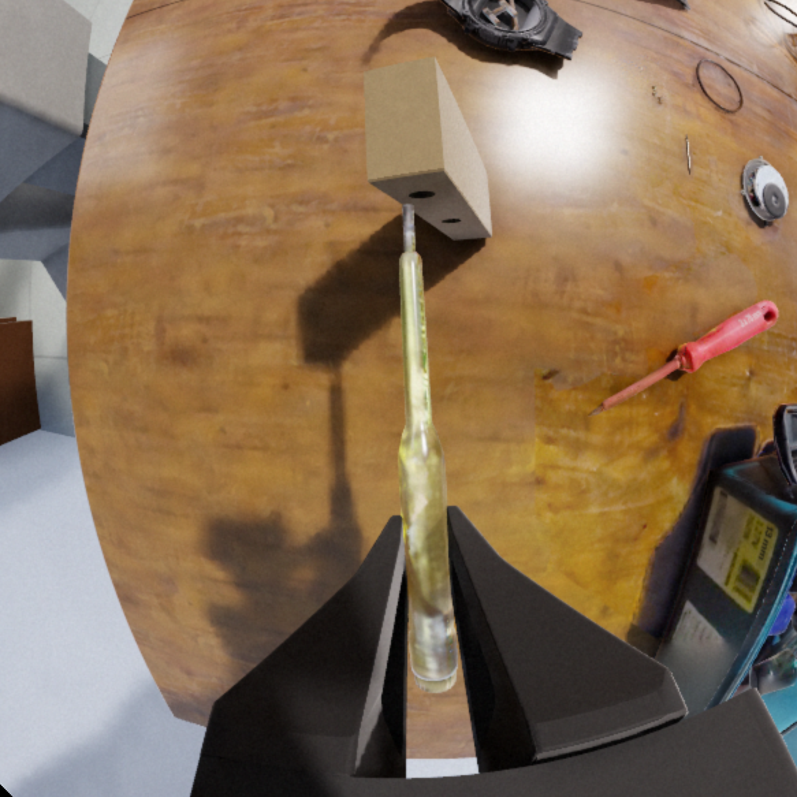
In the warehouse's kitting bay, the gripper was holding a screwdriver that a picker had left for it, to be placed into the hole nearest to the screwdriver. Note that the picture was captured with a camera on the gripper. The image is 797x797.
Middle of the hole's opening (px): (422,194)
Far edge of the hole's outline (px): (422,198)
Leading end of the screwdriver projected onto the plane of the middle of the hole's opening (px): (407,197)
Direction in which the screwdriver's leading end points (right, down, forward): [-0.05, -1.00, -0.03]
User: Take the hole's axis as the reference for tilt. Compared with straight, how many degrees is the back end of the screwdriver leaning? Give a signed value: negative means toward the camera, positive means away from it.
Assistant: -9°
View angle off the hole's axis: 74 degrees
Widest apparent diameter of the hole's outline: 27 px
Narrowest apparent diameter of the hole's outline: 7 px
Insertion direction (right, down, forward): [-0.06, -0.98, -0.18]
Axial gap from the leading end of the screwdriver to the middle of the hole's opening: 2.2 mm
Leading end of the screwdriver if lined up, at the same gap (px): (422,202)
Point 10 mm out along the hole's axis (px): (424,230)
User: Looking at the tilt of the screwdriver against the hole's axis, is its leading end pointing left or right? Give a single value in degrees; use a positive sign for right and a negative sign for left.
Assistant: 1
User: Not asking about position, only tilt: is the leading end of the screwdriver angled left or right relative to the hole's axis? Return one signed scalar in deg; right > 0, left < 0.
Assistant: 1
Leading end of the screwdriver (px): (407,204)
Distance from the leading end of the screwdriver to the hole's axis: 4.2 mm
